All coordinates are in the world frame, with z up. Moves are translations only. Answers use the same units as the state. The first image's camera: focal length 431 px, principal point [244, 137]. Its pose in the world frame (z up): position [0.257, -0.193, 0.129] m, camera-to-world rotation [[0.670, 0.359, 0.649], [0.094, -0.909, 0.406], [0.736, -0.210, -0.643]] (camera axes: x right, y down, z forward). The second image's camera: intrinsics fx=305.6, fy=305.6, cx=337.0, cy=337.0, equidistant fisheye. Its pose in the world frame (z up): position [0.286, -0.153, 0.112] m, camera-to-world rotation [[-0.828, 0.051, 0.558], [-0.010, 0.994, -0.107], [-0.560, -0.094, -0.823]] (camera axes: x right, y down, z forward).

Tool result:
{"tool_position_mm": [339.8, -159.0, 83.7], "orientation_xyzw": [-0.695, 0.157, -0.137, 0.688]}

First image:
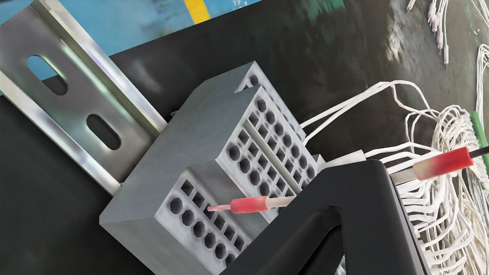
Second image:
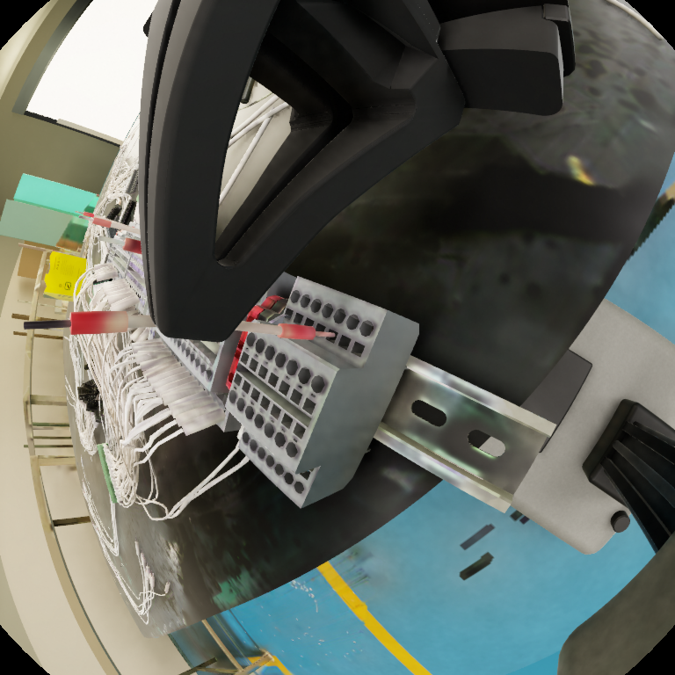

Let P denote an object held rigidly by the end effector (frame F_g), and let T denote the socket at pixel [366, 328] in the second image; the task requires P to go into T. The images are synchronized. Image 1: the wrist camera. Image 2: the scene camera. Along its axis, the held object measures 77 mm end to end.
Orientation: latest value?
[-0.695, 0.157, -0.137, 0.688]

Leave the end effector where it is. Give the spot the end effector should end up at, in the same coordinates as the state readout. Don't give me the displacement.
[339.8, -159.0, 83.7]

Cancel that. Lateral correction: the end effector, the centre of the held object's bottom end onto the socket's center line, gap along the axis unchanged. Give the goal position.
[329.6, -160.4, 83.7]
